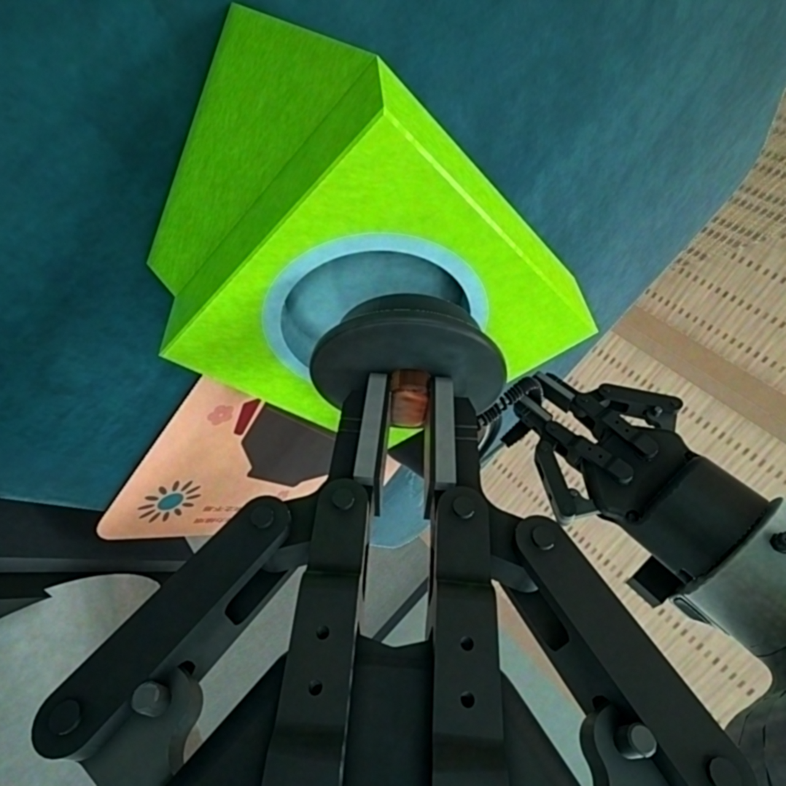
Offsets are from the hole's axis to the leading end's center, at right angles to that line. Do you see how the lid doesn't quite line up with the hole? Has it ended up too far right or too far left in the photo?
It's ended up too far right.
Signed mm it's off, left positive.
-10.2 mm
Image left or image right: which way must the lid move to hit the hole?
Image left
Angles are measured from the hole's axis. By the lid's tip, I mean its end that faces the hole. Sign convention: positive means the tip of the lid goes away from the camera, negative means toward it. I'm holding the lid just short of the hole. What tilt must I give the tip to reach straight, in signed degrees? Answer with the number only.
4
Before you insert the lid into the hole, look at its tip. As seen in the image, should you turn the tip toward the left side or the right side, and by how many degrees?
The left side, 8 degrees
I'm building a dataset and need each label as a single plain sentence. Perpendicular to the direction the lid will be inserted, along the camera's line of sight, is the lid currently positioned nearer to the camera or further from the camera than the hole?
It is positioned further from the camera.
